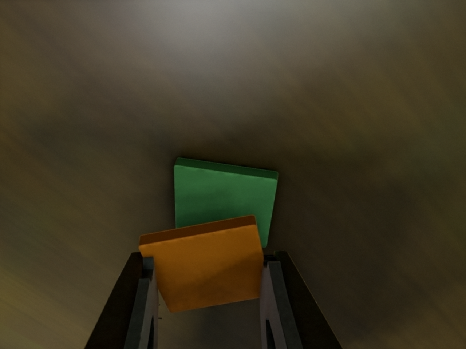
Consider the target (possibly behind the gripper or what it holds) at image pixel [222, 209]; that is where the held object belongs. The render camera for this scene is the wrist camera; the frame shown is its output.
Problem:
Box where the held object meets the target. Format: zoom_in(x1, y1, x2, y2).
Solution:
zoom_in(110, 110, 320, 320)
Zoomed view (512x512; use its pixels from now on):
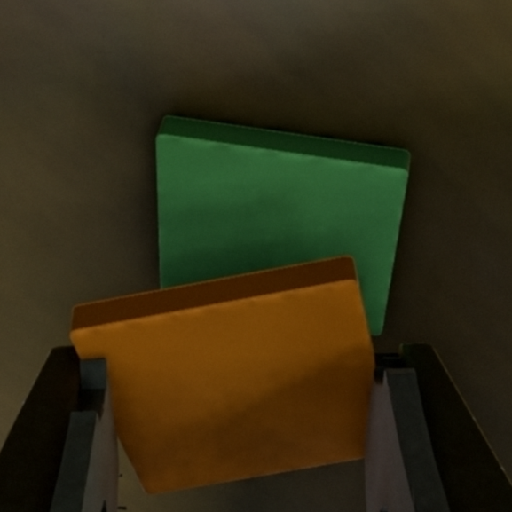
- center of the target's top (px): (275, 242)
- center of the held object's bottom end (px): (241, 369)
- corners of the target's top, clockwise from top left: (154, 134), (409, 171), (381, 337), (159, 303)
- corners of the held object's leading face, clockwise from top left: (70, 304), (352, 252), (390, 425), (146, 468)
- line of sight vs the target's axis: 46.6°
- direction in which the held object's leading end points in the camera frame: [-0.08, -0.64, 0.76]
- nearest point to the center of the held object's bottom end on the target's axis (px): (245, 370)
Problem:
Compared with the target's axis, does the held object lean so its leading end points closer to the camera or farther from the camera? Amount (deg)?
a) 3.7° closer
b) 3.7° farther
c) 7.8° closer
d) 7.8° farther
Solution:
b
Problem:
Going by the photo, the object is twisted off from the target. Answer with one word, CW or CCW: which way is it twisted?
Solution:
CCW
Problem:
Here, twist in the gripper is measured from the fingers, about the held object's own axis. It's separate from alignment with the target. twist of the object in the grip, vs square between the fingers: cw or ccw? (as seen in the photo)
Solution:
ccw
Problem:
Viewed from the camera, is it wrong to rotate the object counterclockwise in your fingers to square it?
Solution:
Yes
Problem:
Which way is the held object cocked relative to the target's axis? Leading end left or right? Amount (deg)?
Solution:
12.4° left
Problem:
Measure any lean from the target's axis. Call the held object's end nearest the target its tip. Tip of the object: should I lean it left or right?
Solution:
Right.
